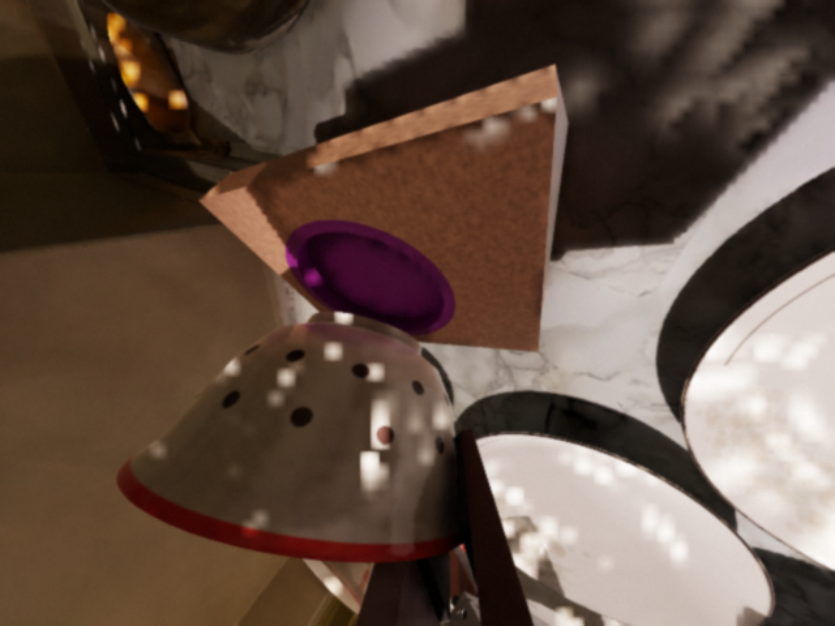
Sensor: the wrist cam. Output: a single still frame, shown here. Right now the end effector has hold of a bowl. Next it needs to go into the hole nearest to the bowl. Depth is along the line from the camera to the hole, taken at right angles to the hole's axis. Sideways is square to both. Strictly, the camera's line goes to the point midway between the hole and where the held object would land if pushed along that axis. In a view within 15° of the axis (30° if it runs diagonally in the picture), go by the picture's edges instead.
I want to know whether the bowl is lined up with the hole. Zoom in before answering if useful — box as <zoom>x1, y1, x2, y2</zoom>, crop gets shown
<zoom>140, 110, 540, 510</zoom>
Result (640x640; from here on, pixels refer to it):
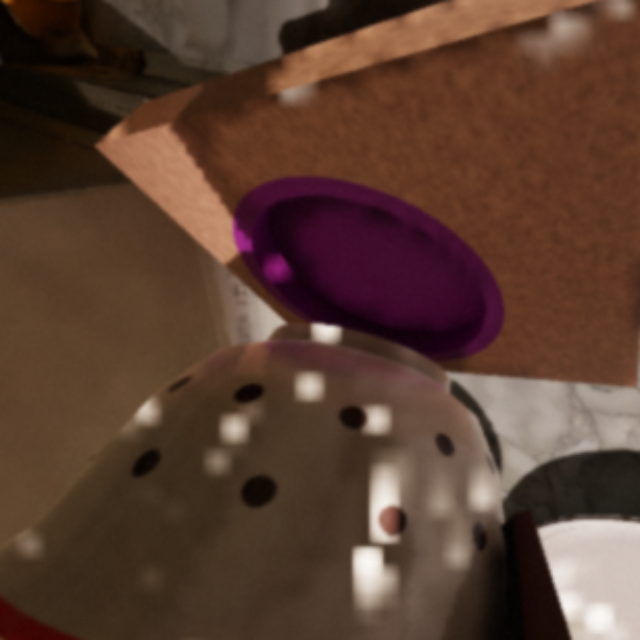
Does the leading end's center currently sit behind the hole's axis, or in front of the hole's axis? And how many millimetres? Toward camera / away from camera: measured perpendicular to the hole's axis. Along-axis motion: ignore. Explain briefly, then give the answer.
Leading end at x=362, y=363, hole at x=368, y=292
Gap along the axis ≈ 21.2 mm
Pushed straight in, it lands at x=385, y=307
Its miss has a component of 6.5 px away from the viewer
Scale that way ≈ 1.57 px/mm
Offset = 6.5 / 1.57 = 4.1 mm
Final answer: Behind, 4.1 mm
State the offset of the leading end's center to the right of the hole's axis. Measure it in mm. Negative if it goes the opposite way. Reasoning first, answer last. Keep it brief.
Leading end at x=362, y=363, hole at x=368, y=292
Gap along the axis ≈ 21.2 mm
Pushed straight in, it lands at x=385, y=307
Its miss has a component of 21.2 px to the right
Scale that way ≈ 3.13 px/mm
Offset = 21.2 / 3.13 = 6.8 mm
Final answer: +6.8
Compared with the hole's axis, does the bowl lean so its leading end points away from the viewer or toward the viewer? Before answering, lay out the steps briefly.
If it were straight, the bowl would be seen about 68° from end-on
It's seen about 75° from end-on
Its rear end leans 75 - 68 = 7° away from the viewer, so its leading end points toward the viewer
Final answer: Toward
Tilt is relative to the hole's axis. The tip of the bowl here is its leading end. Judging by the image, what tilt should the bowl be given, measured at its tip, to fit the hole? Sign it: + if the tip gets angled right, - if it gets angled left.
5°
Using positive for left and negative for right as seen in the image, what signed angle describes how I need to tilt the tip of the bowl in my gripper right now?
-5°
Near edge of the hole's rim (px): x=398, y=216
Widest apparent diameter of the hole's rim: 251 px
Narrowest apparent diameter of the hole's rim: 130 px
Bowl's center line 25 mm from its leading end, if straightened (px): x=329, y=443
